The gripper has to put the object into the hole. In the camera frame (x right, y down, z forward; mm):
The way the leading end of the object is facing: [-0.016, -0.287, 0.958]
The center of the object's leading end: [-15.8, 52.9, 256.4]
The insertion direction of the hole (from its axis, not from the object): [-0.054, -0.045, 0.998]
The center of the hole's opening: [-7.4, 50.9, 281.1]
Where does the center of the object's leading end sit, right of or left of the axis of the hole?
left

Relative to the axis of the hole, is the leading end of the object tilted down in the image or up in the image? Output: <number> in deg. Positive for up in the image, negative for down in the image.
14

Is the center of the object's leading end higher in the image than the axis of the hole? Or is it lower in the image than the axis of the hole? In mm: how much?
0.9 mm lower
